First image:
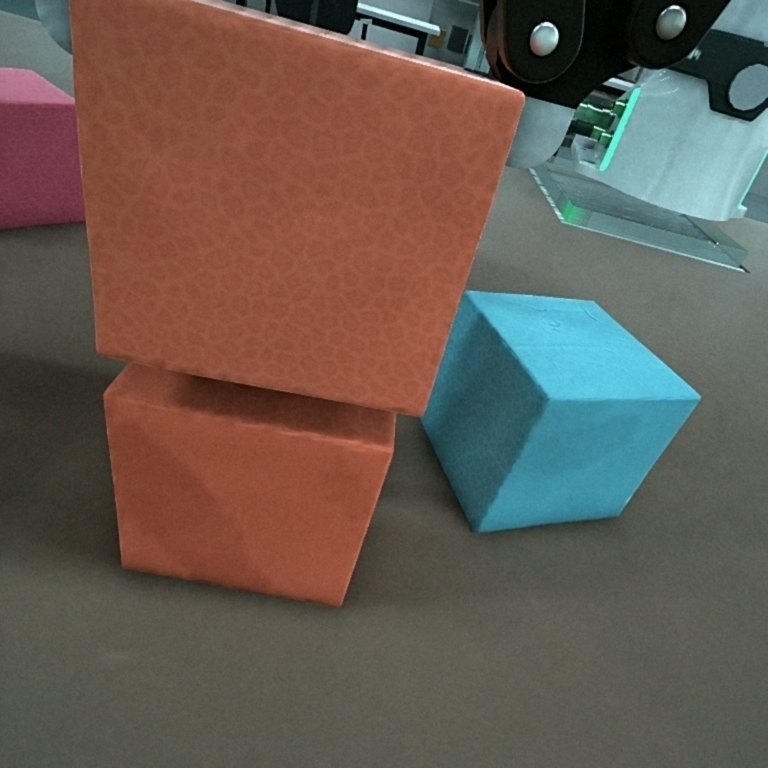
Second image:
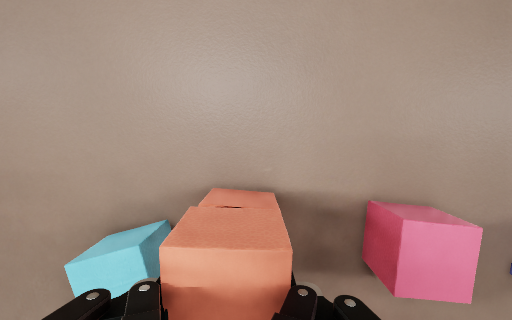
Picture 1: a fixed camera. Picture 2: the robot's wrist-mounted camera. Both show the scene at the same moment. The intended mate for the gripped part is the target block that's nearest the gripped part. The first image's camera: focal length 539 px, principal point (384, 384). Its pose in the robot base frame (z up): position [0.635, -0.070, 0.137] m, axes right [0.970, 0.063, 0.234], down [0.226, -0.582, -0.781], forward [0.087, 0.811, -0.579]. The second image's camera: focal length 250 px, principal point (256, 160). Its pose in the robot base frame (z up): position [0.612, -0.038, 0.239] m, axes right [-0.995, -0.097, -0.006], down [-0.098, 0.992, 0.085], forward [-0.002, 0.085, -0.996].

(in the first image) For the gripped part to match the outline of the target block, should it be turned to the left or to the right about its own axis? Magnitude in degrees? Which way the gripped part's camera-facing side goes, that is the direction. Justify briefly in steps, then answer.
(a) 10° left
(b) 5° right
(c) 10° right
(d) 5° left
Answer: Across its leading end, its midline runs from (147, 294) to (412, 345)
Matched to the target block, that would run from (151, 289) to (412, 350)
So it's rolled about 5° to the right
So: d

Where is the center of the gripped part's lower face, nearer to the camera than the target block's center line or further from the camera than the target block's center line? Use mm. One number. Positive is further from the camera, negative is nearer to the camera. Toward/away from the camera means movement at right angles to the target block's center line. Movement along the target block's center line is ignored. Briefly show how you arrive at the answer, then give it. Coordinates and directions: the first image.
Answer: The first image: leading end at (284, 320), target block at (285, 342)
The second image: leading end at (235, 247), target block at (235, 248)
Let g be the gap along the axis, d the offset away from the first image's camera, and s the offset to the right in the first image
s ≈ -0.9 mm
In the first image it looks 5.1 mm out along the axis: 0.83 g + 0.55 d = 5.1
In the second image it looks -0.6 mm out along the axis: 0.42 g + 0.88 d + 0.21 s = -0.6
Solving: g = 9.4 mm, d = -5.0 mm
So: -5.0

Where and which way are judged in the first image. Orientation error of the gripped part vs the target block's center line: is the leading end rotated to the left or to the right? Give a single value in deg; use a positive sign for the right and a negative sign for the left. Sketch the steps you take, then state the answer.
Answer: Leading end at (284, 320)
50 mm back along its center line: (320, 82)
If it were straight, that would be at (320, 85)
The difference has a component of 0.0 px to the right
At about 5.62 px/mm, that's 0.0 / 5.62 = 0.0 mm
Its back end leans asin(0.0 / 50) = 0° that way
So: 0

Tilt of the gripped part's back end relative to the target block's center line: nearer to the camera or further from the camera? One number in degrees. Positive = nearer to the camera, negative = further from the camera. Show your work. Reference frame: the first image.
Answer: If it were straight, the gripped part would be seen about 59° from end-on
It's seen about 62° from end-on
Its back end leans 62 - 59 = 3° further from the camera, so its leading end points nearer to the camera
So: -3
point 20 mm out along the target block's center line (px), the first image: (296, 270)
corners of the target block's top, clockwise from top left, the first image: (207, 262), (405, 311), (395, 455), (102, 390)
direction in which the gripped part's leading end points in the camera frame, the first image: [-0.23, 0.82, 0.53]
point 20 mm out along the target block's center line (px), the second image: (232, 262)
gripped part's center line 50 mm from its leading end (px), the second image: (226, 297)
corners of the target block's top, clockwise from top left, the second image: (197, 202), (280, 210), (271, 293), (191, 285)
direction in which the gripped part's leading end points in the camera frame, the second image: [0.00, -0.14, 0.99]
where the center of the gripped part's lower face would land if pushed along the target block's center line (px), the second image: (236, 242)
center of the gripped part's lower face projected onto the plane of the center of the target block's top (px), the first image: (280, 353)
